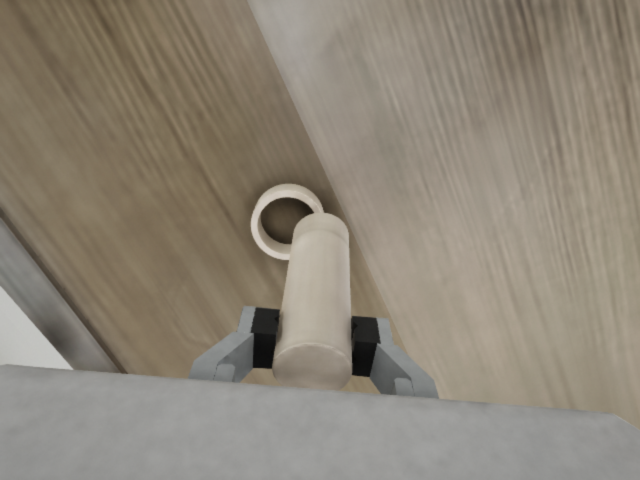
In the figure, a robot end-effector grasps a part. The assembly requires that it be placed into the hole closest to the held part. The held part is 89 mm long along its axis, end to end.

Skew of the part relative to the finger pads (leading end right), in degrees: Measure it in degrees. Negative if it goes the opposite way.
+0.8

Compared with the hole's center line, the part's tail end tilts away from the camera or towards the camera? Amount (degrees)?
Away, 12.2°
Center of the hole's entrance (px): (287, 226)
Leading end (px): (320, 235)
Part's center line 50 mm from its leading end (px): (317, 299)
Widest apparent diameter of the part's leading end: 55 px
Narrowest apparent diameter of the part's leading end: 46 px
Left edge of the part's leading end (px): (293, 233)
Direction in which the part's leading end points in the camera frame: [0.03, -0.56, 0.83]
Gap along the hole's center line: 0.007 m
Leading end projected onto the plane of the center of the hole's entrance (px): (320, 231)
